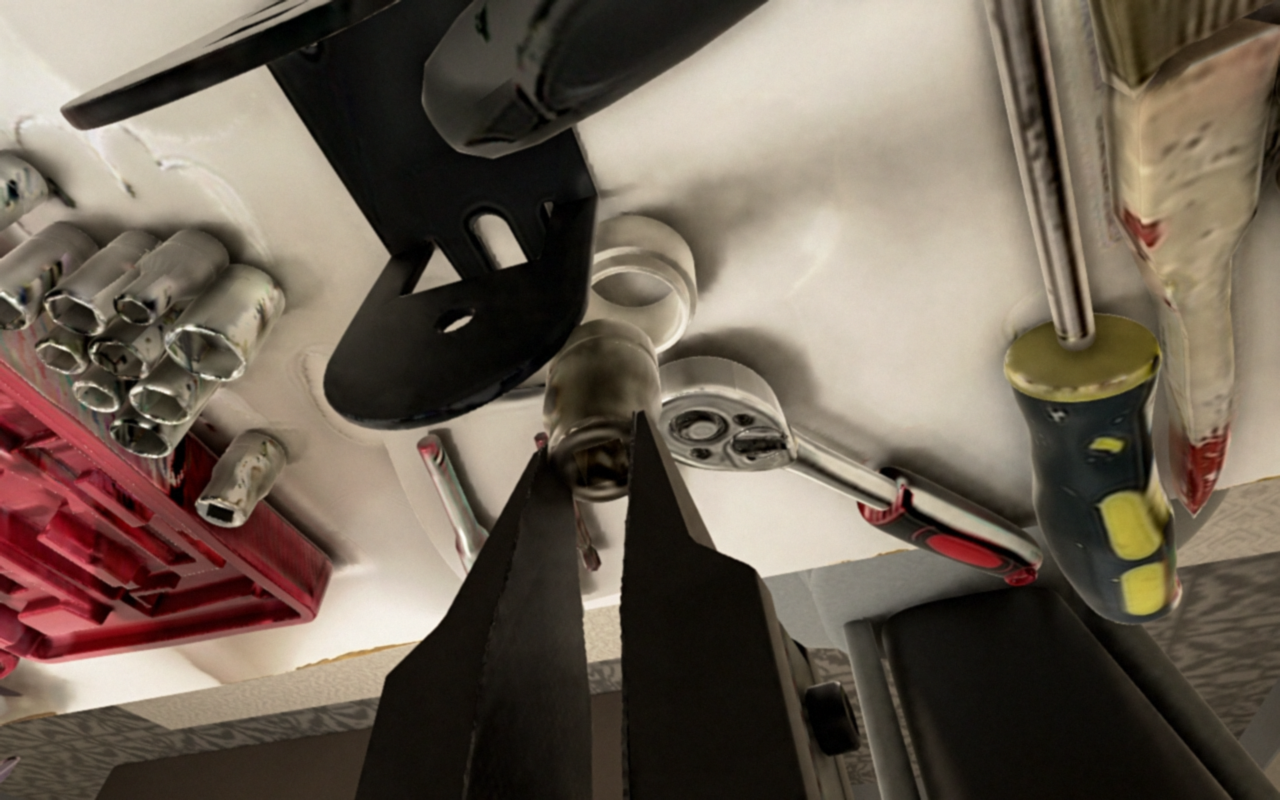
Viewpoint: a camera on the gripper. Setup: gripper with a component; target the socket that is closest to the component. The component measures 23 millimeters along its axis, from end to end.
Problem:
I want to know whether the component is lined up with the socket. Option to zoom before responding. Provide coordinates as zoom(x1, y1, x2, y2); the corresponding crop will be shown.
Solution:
zoom(320, 100, 840, 620)
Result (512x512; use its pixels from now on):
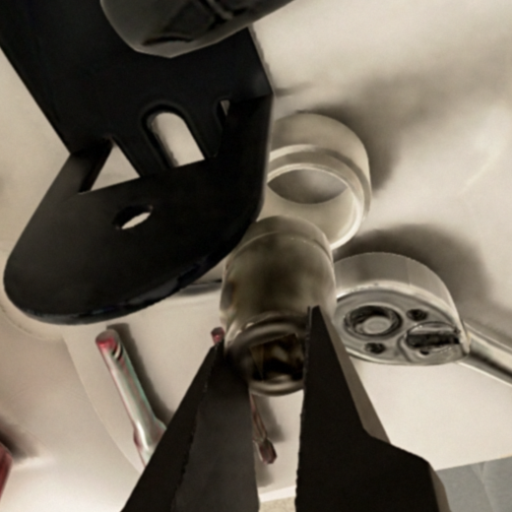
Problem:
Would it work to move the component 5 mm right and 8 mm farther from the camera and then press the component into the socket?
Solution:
Not yet. Swing the component's back end 4.3 degrees left, pivoting on its leading end. Then make that move, and push it straight in.
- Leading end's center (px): (278,263)
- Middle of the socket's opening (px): (306,210)
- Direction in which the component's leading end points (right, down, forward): [-0.07, -0.67, 0.74]
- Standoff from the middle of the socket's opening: 28 mm
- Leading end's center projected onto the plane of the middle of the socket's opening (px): (285,175)
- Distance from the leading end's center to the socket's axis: 10 mm
